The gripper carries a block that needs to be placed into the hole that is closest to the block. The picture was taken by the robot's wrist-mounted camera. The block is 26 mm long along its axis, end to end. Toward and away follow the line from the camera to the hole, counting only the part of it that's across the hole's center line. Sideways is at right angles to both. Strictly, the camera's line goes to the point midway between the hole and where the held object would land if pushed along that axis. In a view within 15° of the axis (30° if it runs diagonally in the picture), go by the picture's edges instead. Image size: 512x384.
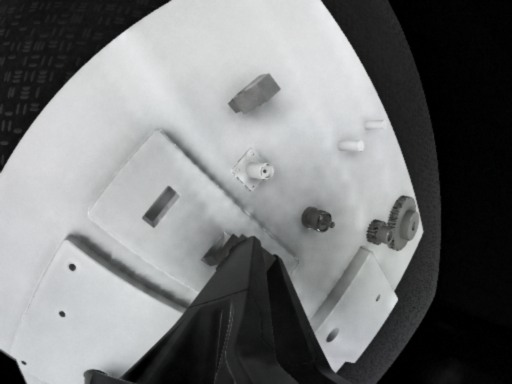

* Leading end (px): [228, 250]
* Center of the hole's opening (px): [219, 251]
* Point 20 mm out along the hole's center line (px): [235, 267]
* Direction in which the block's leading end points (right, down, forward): [-0.50, -0.13, 0.86]
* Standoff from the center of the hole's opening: 2 mm
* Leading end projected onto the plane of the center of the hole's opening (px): [227, 249]
